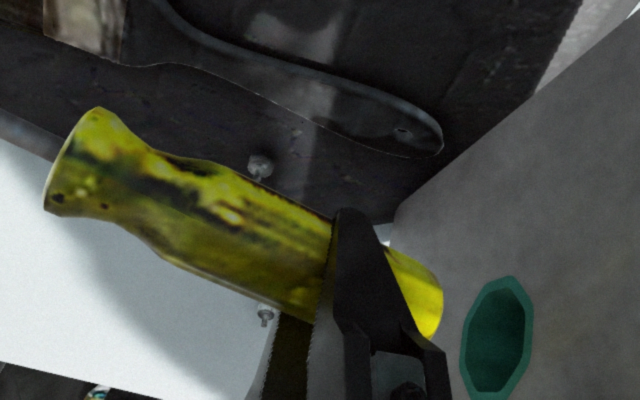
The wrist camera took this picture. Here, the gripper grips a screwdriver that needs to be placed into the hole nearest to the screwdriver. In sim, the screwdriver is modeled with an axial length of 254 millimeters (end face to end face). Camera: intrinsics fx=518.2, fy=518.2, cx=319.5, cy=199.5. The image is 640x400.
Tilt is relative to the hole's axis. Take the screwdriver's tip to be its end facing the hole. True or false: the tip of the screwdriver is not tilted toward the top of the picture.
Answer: True
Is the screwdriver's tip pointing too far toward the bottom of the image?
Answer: Yes
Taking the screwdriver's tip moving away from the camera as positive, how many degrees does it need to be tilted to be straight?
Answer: -8°
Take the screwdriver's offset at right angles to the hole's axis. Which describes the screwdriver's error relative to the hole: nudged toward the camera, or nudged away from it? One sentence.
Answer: It's nudged toward the camera.
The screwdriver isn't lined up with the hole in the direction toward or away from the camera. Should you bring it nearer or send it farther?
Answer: Farther
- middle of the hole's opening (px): [492, 339]
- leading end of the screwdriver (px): [423, 318]
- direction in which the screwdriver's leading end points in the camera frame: [0.86, 0.44, 0.26]
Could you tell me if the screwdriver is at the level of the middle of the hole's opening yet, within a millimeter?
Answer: no
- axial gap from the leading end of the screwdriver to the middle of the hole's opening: 20.5 mm
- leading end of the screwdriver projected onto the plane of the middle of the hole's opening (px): [500, 341]
